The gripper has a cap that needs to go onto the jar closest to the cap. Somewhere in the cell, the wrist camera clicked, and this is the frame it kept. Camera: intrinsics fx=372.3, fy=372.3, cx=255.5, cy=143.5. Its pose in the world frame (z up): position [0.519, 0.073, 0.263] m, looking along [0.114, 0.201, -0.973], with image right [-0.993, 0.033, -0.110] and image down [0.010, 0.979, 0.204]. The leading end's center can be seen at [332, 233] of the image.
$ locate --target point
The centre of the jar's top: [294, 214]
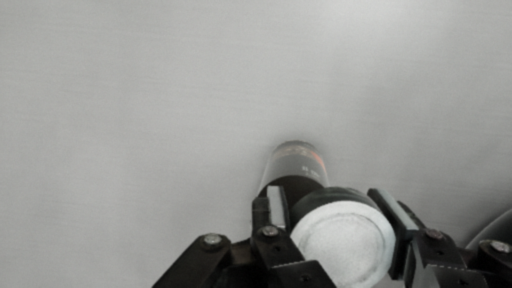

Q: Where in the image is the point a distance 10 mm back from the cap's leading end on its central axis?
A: [339, 247]
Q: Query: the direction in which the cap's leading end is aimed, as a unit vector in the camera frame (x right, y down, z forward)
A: [-0.04, -0.32, 0.95]
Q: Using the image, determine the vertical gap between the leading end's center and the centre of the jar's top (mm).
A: 33.2
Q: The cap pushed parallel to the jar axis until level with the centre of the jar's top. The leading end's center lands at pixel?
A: [326, 203]
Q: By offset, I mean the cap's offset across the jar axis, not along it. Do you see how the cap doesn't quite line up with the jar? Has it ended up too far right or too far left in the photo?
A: It's ended up too far right.
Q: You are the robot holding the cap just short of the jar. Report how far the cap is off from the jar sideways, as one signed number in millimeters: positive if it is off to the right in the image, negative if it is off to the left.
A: +16.0 mm
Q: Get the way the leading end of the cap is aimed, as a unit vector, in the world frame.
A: [0.14, -0.12, -0.98]
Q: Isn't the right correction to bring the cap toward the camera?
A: No
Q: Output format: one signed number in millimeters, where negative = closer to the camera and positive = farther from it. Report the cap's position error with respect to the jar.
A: -4.9
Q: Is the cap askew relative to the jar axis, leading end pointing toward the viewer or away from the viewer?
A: Toward
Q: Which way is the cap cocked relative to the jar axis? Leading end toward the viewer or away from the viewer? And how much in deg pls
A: 8° toward
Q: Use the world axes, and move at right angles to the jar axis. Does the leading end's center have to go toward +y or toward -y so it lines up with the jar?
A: +y
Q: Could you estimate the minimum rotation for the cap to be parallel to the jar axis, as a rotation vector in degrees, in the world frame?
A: [7, 8, 0]
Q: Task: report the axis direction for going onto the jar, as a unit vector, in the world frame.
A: [0.00, 0.00, -1.00]
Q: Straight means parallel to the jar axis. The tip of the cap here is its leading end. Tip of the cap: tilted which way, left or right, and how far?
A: 8° to the left
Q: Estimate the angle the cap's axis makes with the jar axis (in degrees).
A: 11
